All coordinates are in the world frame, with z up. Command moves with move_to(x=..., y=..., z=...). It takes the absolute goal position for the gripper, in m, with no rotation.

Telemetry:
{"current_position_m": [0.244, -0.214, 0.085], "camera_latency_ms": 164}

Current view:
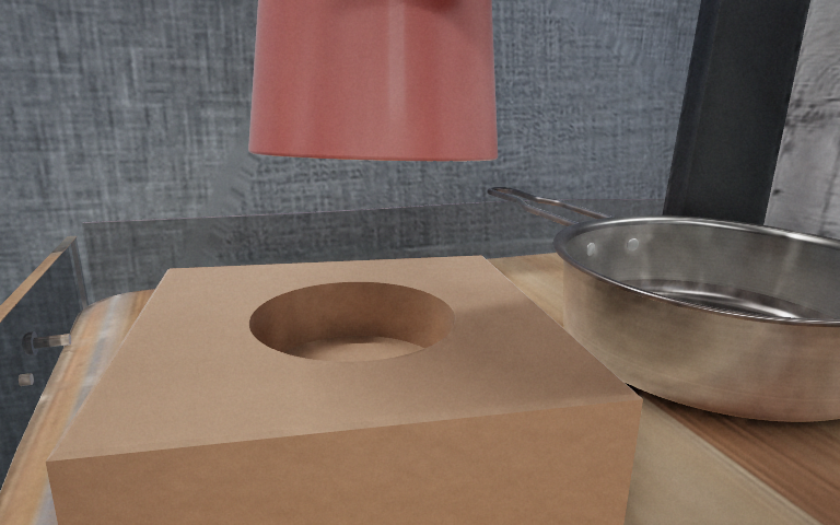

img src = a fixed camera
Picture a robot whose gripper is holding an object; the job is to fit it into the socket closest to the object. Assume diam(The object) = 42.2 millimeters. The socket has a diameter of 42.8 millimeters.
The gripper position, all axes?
[0.244, -0.214, 0.085]
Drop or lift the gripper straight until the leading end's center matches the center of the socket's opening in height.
move_to(x=0.244, y=-0.214, z=0.050)
